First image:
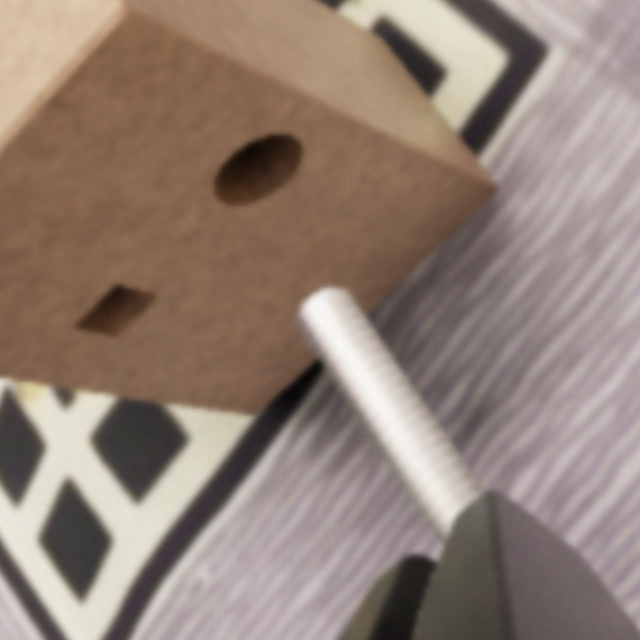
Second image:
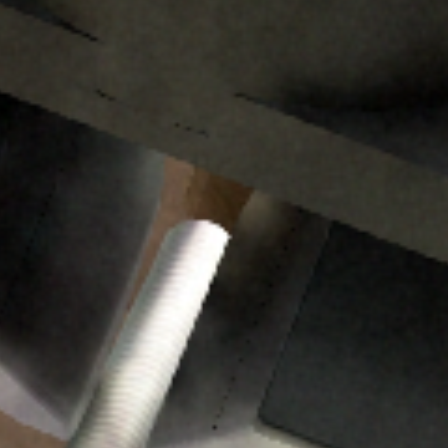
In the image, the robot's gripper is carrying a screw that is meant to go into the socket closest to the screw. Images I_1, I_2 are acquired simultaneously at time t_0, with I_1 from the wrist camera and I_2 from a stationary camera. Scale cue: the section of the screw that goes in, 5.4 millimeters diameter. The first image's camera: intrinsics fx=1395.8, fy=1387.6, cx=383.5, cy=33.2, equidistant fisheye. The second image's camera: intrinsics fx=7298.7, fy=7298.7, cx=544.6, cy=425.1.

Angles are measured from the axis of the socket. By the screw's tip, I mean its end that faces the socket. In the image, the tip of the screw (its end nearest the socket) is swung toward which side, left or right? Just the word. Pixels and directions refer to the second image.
right

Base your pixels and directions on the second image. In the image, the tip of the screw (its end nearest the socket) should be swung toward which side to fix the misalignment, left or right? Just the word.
left

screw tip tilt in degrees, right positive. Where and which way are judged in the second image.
3

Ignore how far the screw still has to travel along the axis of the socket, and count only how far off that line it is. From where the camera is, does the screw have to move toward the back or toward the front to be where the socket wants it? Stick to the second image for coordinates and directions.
back

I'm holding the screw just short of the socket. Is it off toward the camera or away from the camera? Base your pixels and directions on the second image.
It's off toward the camera.

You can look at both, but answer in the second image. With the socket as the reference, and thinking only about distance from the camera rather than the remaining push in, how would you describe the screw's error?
Closer to the camera than the target

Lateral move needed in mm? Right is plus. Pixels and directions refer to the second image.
1.9 mm

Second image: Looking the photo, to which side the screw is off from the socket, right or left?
Left

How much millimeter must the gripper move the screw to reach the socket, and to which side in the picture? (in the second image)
1.9 mm to the right

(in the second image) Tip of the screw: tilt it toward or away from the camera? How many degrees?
Away, 4°

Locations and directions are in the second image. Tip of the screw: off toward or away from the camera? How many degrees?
Toward, 4°

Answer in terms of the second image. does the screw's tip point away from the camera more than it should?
no
